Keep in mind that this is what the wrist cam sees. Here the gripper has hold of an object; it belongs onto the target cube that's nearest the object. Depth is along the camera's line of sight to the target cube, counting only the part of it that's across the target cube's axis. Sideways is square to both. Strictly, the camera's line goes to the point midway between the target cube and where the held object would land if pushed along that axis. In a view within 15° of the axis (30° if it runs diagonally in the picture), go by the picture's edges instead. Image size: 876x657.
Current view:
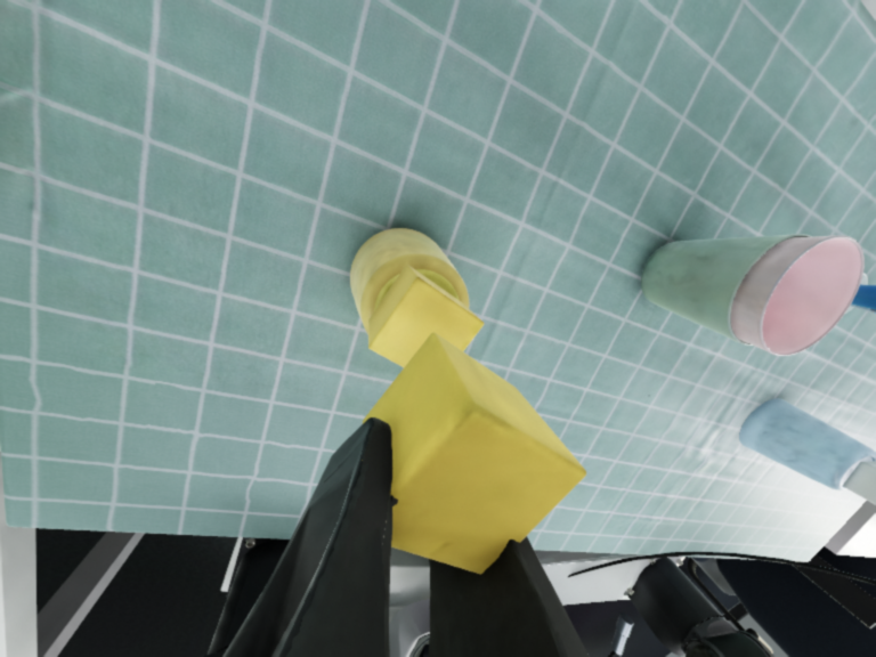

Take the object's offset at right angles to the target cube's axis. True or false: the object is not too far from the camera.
False

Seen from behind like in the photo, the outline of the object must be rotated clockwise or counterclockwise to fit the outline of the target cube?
counterclockwise

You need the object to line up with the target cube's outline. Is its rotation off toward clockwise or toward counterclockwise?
It's off toward clockwise.

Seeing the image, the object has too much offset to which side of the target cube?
The left

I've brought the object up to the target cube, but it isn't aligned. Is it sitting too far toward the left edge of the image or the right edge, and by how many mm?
The left edge, 5.3 mm
